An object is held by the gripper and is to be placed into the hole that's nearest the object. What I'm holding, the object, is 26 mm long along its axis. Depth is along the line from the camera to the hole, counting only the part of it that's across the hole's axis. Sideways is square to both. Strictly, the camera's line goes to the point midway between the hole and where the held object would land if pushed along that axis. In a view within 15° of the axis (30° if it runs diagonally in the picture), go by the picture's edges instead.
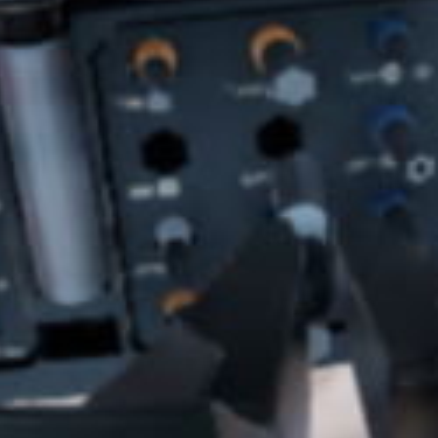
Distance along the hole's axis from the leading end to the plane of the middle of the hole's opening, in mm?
15 mm

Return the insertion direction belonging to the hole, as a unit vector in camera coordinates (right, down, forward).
[-0.13, -0.31, 0.94]

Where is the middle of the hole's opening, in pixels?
(280, 139)

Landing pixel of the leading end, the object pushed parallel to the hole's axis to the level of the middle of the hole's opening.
(275, 121)

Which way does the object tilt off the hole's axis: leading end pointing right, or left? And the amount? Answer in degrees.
9° right

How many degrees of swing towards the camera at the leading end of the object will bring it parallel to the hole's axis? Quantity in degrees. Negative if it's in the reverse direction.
-14

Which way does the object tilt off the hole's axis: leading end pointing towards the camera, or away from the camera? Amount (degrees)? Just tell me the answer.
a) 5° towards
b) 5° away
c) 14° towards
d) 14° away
c

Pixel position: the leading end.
(294, 168)

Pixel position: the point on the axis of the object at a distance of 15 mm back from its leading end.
(307, 251)

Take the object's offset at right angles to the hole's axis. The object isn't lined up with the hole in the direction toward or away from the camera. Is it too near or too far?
Too near

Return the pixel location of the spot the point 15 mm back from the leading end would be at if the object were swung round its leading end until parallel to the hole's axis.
(318, 225)
